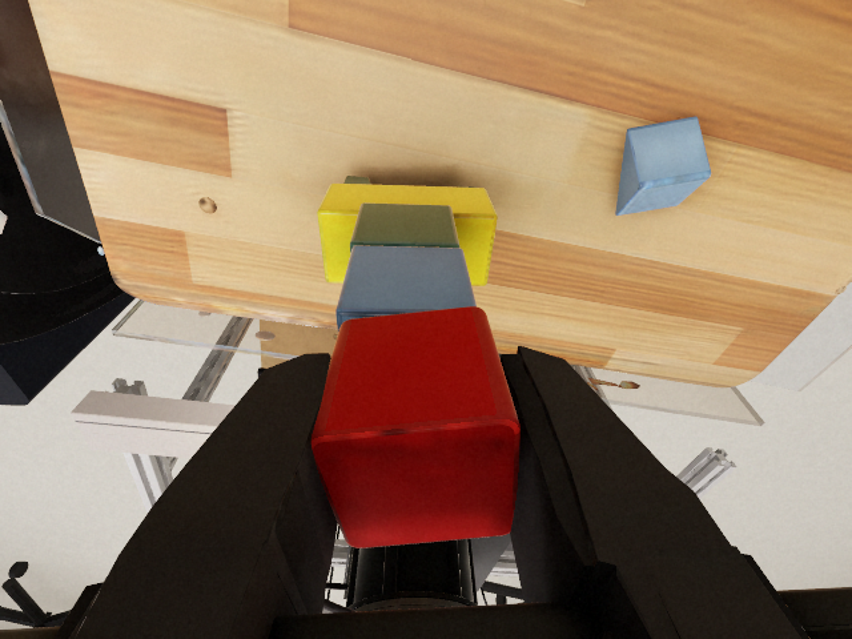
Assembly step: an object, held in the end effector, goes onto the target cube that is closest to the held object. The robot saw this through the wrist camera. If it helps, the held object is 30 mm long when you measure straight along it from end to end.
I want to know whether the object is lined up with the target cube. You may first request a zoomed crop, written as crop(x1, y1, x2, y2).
crop(200, 230, 570, 600)
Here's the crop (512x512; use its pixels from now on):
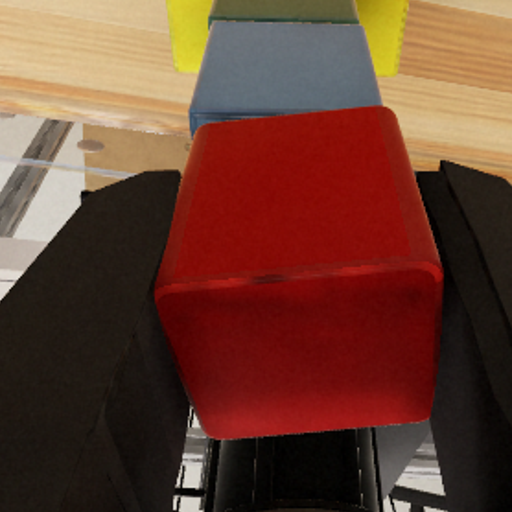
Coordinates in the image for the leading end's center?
(304,190)
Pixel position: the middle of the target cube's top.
(286,186)
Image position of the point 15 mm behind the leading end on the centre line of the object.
(306,262)
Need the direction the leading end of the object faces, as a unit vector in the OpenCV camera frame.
[-0.03, -0.54, 0.84]
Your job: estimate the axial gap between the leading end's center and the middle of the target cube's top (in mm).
1.6
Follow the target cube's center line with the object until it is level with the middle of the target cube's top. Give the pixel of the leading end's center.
(303,183)
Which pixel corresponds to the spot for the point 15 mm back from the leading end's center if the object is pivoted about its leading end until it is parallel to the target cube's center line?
(305,268)
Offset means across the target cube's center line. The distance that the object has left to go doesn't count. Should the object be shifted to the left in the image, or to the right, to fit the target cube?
It should be shifted to the left.
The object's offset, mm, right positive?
2.8 mm
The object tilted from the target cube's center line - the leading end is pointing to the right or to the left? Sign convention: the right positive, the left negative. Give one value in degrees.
0
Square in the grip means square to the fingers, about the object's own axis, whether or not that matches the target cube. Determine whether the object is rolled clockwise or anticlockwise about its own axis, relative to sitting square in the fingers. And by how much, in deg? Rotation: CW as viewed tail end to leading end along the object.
5° anticlockwise
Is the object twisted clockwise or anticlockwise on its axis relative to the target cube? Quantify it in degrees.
8° anticlockwise
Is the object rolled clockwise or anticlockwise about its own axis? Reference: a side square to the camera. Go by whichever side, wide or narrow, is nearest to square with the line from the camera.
Anticlockwise
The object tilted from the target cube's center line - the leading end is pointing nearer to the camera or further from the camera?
Further
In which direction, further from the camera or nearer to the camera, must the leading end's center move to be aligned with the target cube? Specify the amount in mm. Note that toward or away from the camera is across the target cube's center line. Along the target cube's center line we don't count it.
0.7 mm further
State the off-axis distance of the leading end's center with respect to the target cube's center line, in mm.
2.9
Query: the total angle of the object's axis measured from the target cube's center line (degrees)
4
